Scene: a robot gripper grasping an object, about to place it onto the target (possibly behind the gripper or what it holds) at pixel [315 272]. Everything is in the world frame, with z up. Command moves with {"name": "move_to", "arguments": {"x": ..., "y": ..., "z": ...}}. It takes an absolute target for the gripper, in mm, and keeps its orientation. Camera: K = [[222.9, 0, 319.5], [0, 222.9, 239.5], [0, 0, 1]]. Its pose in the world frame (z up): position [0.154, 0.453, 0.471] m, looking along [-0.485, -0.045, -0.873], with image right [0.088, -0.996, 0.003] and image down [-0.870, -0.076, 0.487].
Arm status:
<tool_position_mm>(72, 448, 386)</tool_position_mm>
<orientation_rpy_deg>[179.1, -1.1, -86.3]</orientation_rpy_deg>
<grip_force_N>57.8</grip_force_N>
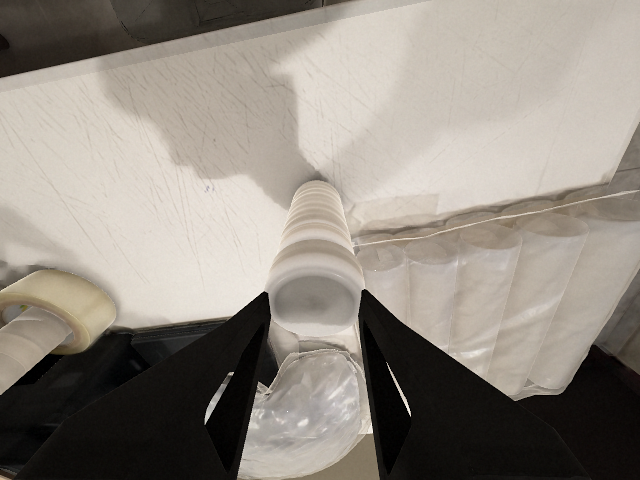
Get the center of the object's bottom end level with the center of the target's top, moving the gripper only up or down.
{"name": "move_to", "arguments": {"x": 72, "y": 448, "z": 374}}
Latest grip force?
57.8 N
